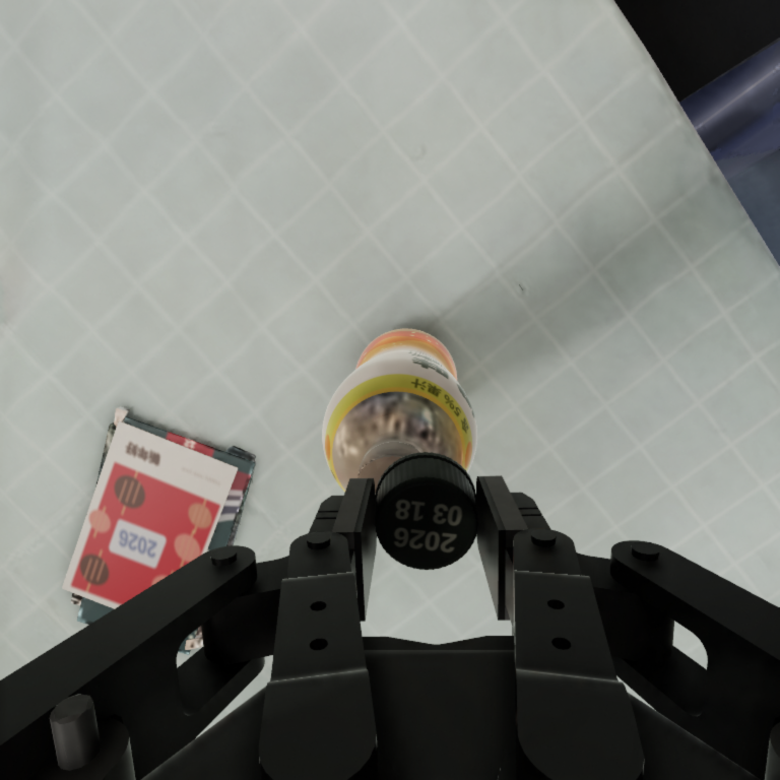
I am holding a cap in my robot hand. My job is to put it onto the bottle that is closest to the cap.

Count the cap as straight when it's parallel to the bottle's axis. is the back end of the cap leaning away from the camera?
yes
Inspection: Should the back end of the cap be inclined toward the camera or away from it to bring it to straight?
The back end should be inclined 3.6° toward the camera.
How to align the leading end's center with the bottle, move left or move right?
Left
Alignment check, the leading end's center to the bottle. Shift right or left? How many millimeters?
Left, 10.2 mm
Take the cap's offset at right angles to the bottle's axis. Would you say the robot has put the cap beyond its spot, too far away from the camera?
No
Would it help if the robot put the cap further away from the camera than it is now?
Yes
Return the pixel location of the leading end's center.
(425, 498)
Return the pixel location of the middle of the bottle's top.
(393, 492)
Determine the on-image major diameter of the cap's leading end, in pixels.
101 px
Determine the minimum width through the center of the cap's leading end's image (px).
91 px
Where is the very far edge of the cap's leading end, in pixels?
(423, 542)
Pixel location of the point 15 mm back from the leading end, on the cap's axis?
(426, 523)
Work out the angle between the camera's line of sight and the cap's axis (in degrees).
27.3°
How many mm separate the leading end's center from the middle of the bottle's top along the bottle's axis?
11.0 mm
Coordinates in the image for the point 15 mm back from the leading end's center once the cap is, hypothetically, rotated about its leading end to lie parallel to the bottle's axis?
(426, 520)
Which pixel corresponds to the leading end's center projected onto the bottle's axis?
(391, 506)
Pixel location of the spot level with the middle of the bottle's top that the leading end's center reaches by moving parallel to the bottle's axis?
(424, 484)
